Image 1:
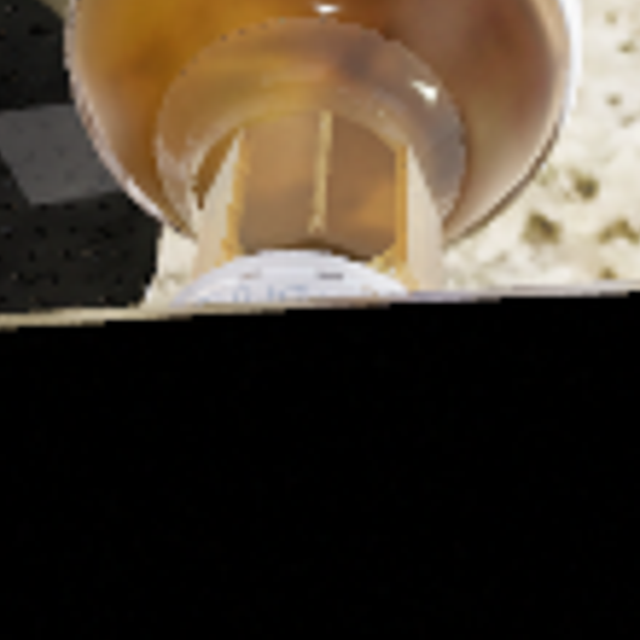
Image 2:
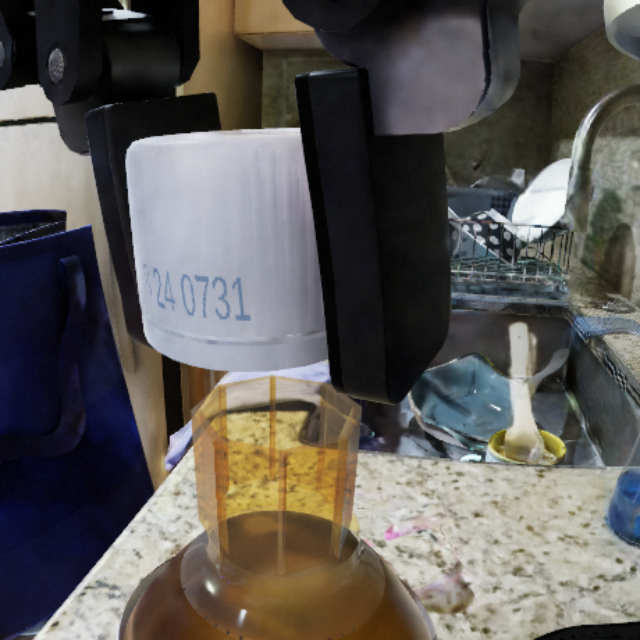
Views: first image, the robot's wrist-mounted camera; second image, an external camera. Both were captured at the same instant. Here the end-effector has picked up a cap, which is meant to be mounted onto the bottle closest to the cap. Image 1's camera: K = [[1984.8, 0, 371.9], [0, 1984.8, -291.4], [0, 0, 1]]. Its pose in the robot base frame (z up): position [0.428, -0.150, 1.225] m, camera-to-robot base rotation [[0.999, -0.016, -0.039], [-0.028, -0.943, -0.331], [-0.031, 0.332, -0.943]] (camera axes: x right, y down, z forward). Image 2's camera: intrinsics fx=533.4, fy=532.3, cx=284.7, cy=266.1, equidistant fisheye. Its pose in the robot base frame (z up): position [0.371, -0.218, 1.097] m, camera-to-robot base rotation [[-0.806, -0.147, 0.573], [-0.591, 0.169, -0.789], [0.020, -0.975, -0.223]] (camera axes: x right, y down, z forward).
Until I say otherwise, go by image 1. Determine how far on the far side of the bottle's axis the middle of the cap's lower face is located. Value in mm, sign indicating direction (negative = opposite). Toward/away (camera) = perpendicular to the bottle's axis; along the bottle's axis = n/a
-5

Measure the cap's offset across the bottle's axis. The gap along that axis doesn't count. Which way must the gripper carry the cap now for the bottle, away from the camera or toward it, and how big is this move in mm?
Away from the camera, 5 mm.

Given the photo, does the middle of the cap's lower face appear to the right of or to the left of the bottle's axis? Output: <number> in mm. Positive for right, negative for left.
-1

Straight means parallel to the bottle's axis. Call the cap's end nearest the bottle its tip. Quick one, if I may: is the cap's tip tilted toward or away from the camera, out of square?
Away

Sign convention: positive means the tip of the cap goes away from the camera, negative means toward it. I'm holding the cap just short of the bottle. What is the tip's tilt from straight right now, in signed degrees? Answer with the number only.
4
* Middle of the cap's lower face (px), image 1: [299, 399]
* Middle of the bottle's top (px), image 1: [311, 334]
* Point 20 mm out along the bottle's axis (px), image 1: [298, 473]
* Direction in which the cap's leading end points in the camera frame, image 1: [0.03, -0.26, 0.97]
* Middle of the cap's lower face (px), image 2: [258, 319]
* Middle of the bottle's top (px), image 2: [277, 409]
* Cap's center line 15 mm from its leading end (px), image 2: [253, 209]
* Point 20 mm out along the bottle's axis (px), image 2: [279, 280]
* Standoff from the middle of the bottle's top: 16 mm
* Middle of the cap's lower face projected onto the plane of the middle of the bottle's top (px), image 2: [258, 420]
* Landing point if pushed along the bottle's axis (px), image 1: [309, 296]
